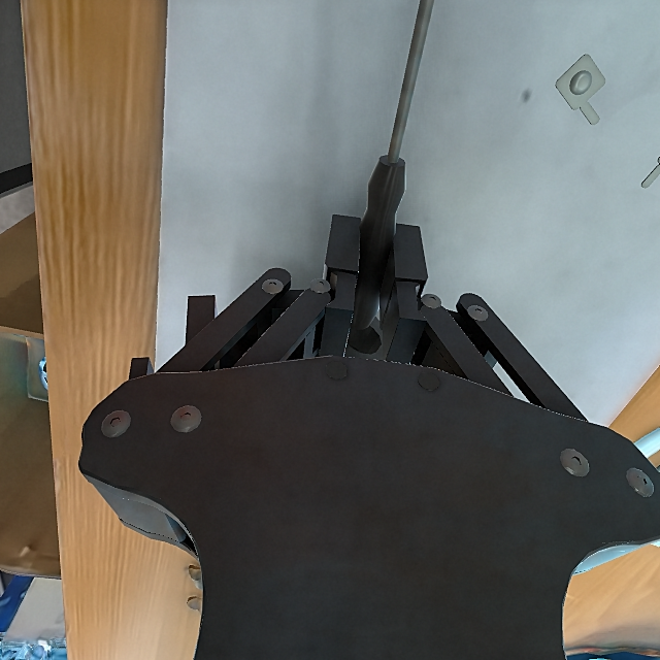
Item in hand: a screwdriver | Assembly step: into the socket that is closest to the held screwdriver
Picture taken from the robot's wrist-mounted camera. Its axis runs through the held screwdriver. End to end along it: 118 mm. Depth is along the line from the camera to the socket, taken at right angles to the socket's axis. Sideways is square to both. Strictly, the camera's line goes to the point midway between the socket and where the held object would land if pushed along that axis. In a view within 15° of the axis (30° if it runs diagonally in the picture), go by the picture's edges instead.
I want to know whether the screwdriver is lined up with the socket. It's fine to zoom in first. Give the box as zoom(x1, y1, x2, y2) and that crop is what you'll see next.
zoom(290, 220, 460, 390)
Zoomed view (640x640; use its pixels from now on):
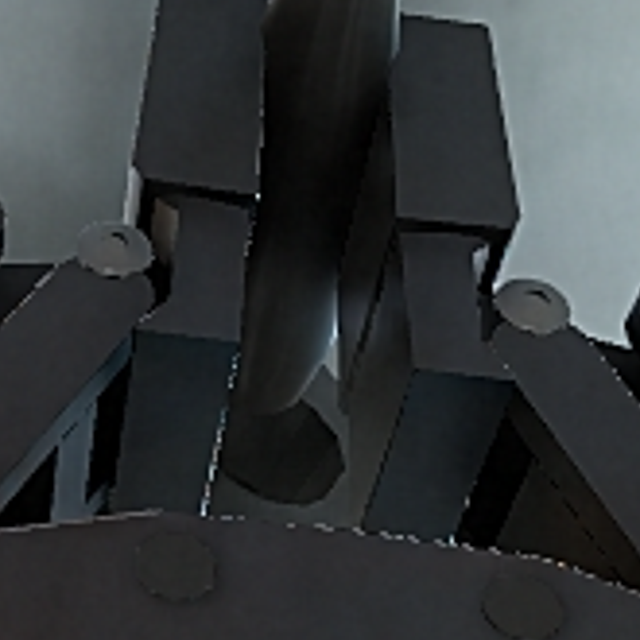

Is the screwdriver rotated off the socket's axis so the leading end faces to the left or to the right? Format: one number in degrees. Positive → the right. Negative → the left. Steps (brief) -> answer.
Leading end at (252, 387)
30 mm back along its center line: (322, 69)
If it were straight, that would be at (431, 100)
The difference has a component of 107.5 px to the left
At about 14.84 px/mm, that's 107.5 / 14.84 = 7.2 mm
Its tail end leans asin(7.2 / 30) = 14° that way, so its leading end points to the right
Answer: 14

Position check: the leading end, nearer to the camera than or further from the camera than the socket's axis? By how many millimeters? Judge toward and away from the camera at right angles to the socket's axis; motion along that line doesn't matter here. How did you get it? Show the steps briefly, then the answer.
Leading end at (252, 387), socket at (271, 441)
Gap along the axis ≈ 0.7 mm
Pushed straight in, it lands at (248, 393)
Its miss has a component of 27.9 px further from the camera
Scale that way ≈ 8.27 px/mm
Offset = 27.9 / 8.27 = 3.4 mm
Answer: 3.4 mm further

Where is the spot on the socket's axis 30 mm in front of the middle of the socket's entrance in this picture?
(457, 158)

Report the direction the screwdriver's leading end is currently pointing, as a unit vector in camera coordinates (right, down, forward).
[-0.11, 0.70, 0.71]

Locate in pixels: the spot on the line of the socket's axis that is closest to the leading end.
(275, 435)
